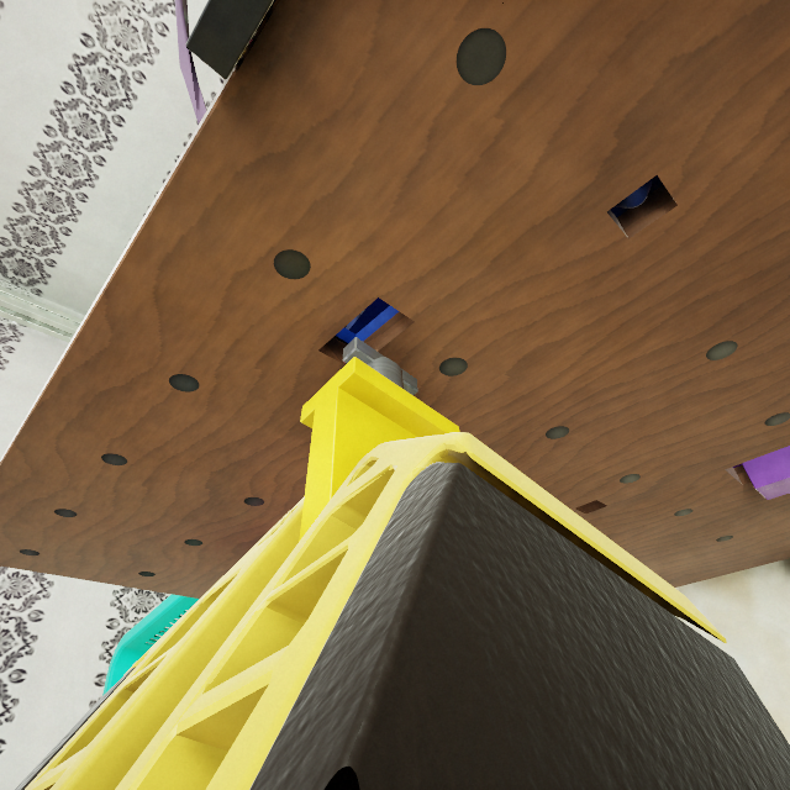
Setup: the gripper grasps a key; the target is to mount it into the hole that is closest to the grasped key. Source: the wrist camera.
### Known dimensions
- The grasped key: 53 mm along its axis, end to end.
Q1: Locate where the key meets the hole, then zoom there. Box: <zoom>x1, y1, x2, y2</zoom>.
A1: <zoom>240, 240, 500, 500</zoom>
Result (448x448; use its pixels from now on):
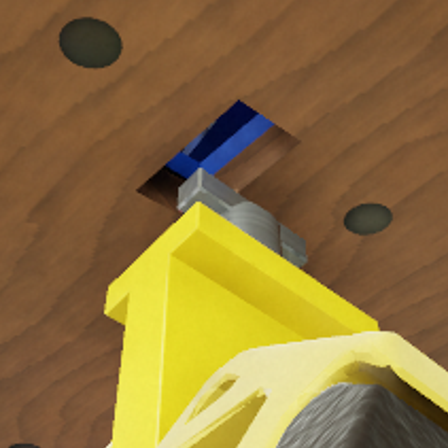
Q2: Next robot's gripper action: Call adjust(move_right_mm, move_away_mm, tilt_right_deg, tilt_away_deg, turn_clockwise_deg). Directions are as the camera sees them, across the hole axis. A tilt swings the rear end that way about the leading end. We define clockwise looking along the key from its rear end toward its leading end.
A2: adjust(-2.9, -4.0, 1, 11, 0)
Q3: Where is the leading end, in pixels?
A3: [243, 214]
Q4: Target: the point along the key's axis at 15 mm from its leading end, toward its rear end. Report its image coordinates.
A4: [246, 305]
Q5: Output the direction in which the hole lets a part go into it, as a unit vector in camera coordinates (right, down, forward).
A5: [-0.05, -0.79, 0.61]
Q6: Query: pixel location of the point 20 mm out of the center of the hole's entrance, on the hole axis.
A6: [218, 313]
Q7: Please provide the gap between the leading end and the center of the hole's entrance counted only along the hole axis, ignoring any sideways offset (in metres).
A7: 0.0038 m
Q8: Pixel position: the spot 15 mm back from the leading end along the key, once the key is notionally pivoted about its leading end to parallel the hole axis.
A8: [248, 324]
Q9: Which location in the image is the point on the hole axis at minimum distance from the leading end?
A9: [216, 191]
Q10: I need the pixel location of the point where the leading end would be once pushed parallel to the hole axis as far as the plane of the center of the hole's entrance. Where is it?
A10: [242, 190]
